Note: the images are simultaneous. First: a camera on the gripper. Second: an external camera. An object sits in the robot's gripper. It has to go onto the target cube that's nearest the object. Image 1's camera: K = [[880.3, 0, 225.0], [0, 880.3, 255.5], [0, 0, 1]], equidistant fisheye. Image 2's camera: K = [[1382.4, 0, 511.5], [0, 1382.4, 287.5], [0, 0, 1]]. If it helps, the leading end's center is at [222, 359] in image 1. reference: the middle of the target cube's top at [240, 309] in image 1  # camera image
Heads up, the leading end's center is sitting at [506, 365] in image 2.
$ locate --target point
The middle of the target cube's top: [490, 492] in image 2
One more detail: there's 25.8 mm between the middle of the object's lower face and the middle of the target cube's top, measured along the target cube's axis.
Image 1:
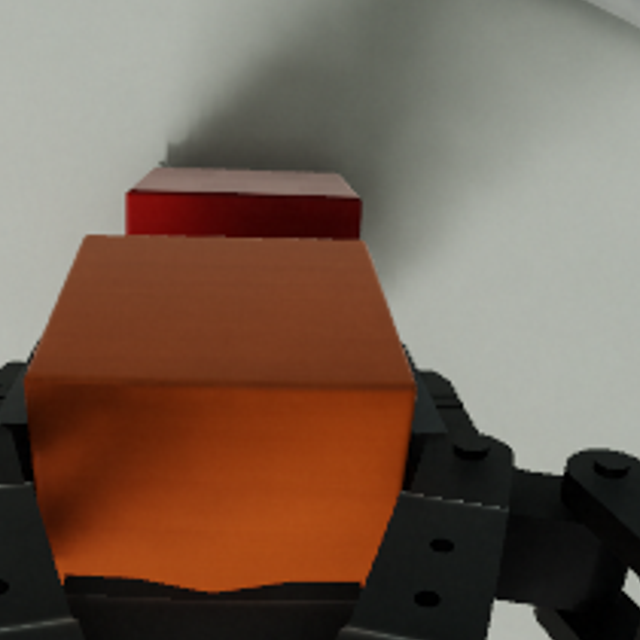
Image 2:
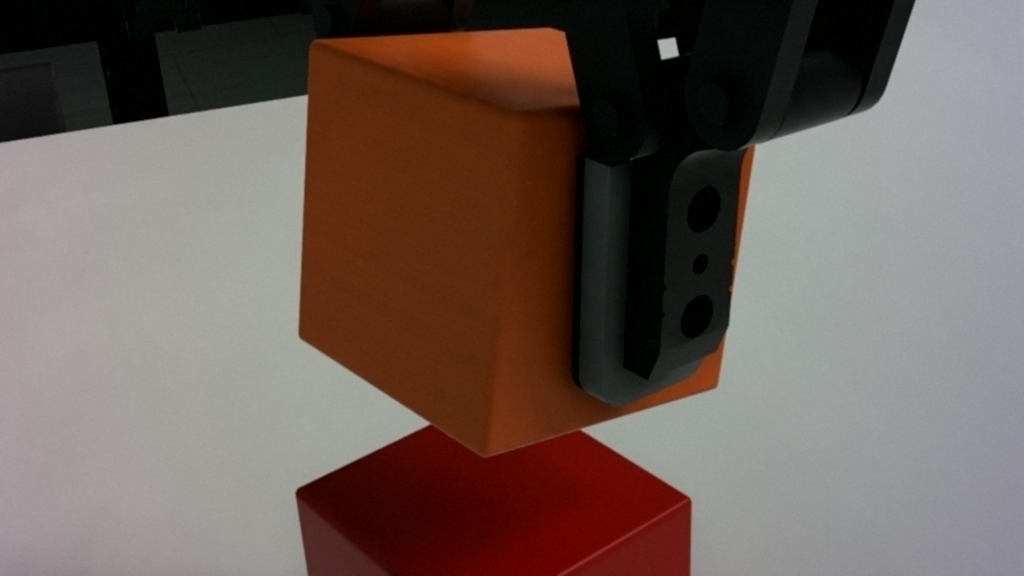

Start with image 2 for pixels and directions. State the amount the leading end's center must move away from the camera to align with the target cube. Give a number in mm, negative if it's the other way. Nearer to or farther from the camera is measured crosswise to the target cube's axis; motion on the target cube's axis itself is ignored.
0.5
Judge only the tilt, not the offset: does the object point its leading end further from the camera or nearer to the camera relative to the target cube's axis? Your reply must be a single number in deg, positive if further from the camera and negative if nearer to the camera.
-8
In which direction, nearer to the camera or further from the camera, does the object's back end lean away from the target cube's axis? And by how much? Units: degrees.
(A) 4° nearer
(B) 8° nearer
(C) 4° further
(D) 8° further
D
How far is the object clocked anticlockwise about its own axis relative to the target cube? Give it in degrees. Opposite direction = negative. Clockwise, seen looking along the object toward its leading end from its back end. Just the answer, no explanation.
0
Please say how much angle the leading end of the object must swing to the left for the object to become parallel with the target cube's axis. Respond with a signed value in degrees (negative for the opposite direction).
-8
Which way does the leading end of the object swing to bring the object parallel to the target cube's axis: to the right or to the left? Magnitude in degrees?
8° right
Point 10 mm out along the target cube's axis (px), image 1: [239, 321]
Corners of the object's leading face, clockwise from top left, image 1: [82, 232], [366, 237], [344, 467], [96, 462]
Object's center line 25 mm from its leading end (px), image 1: [220, 435]
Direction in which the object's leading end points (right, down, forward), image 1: [0.01, -0.39, 0.92]
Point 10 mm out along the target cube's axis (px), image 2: [487, 444]
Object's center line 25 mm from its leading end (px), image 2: [520, 220]
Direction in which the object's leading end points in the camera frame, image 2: [-0.09, 0.94, 0.34]
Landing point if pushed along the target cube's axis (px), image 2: [513, 492]
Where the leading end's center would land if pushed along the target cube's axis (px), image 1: [226, 321]
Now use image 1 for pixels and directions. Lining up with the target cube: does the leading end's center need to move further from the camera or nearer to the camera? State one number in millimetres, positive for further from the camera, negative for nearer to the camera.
-3.1
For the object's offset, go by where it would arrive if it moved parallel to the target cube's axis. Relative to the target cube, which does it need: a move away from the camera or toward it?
toward
